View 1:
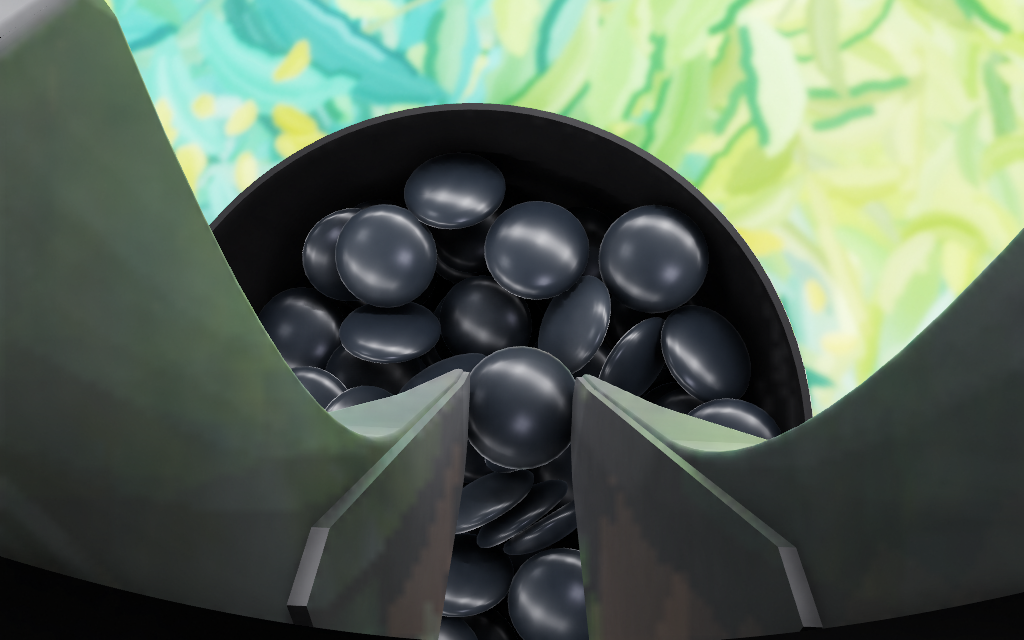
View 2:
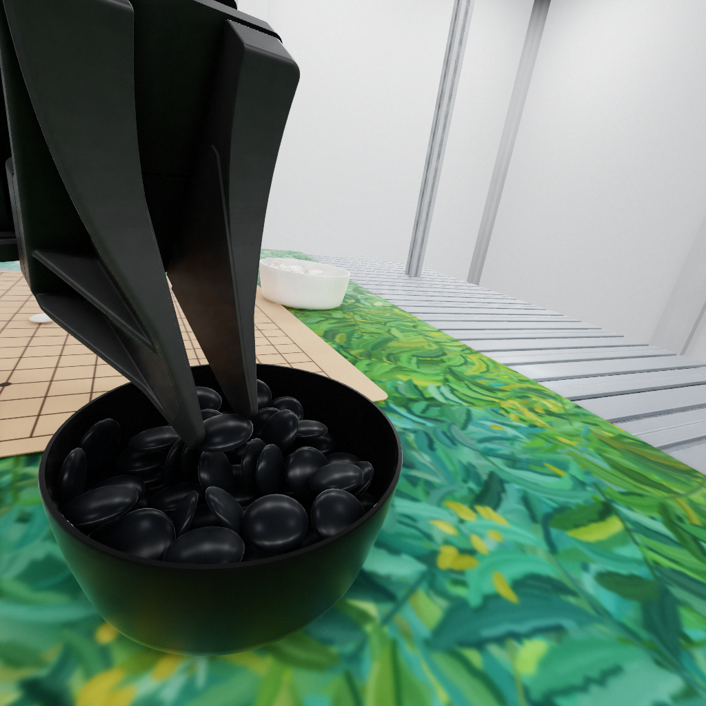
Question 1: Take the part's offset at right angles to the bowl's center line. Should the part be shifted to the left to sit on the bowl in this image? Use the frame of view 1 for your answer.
Yes
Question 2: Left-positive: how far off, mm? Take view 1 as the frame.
-12 mm
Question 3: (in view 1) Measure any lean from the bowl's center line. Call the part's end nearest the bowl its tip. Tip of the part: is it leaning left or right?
Left.
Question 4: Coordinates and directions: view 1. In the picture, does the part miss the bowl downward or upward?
It misses upward in the picture.
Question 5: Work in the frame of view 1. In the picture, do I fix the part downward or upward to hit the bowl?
Fix it downward in the picture.
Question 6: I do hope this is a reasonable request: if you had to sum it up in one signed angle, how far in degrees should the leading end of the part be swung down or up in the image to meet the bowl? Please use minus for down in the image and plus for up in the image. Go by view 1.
-3.4°
